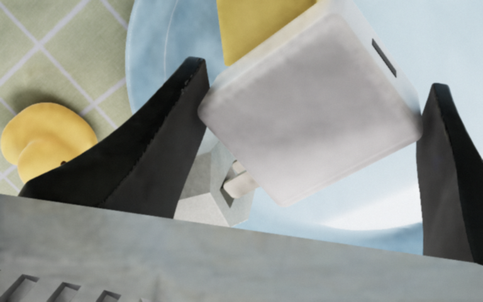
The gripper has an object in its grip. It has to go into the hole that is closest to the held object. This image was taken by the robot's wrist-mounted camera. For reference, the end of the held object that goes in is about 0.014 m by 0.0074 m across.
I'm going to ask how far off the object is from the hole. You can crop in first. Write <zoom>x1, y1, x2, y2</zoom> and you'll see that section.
<zoom>160, 40, 370, 250</zoom>
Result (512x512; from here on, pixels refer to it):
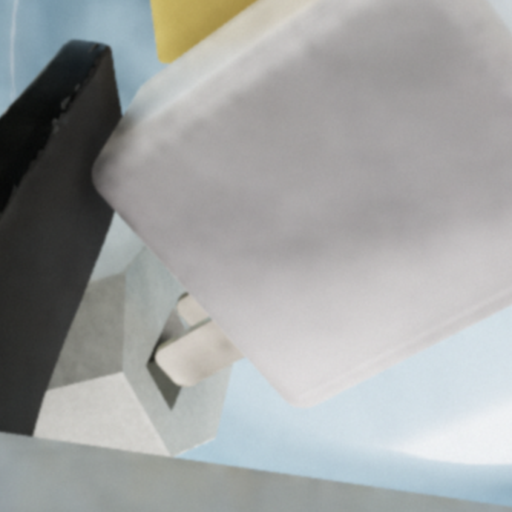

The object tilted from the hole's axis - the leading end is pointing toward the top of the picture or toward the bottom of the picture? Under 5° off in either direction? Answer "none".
down

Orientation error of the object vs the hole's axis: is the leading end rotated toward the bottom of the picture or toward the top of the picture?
down

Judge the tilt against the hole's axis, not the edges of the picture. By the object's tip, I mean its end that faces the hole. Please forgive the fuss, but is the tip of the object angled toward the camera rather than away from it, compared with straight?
No

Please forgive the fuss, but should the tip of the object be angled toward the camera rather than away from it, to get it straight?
Yes

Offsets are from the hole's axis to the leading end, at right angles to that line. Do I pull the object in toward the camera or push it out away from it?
Push it out away from the camera, 5.2 mm.

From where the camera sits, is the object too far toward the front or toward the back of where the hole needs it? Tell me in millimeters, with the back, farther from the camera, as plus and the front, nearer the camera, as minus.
-5.2 mm
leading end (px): x=177, y=344
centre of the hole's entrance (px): x=172, y=358
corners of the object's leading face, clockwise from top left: x=172, y=300, x=203, y=334, x=181, y=391, x=148, y=356
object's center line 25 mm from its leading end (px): x=313, y=266
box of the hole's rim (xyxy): [145, 306, 197, 411]
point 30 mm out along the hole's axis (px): x=358, y=312
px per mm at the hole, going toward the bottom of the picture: 6.7
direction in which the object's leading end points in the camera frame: [-0.74, 0.45, 0.50]
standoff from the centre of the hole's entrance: 4.0 mm
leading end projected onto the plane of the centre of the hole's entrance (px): x=153, y=350
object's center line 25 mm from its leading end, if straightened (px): x=336, y=305
